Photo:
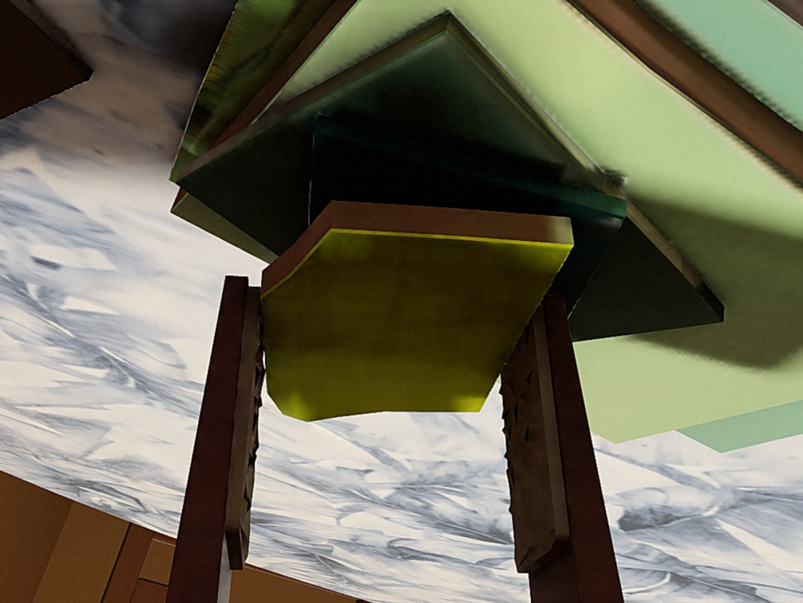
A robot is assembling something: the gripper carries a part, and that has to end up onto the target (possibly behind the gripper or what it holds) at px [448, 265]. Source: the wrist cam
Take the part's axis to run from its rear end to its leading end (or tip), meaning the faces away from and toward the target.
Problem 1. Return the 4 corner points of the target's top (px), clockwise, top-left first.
[309, 131], [648, 219], [545, 360], [303, 298]
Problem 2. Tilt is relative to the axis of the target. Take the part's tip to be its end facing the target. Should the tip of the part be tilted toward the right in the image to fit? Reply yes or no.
yes
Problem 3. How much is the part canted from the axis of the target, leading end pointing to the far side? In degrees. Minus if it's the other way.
3
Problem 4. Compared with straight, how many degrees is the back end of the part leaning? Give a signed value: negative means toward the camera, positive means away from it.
-3°
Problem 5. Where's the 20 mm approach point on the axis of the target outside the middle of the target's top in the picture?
[424, 367]
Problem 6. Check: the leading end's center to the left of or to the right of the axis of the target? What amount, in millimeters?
Left, 7.6 mm
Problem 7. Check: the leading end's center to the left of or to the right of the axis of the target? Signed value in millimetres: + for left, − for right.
7.6
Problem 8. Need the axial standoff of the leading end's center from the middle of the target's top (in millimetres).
12.3 mm
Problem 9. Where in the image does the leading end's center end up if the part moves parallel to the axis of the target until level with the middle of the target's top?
[404, 264]
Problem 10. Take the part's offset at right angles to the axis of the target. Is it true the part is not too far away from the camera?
No
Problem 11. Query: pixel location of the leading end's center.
[388, 324]
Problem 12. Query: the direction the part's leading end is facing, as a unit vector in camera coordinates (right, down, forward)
[-0.02, -0.87, 0.50]
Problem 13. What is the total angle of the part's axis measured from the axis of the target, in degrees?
14 degrees
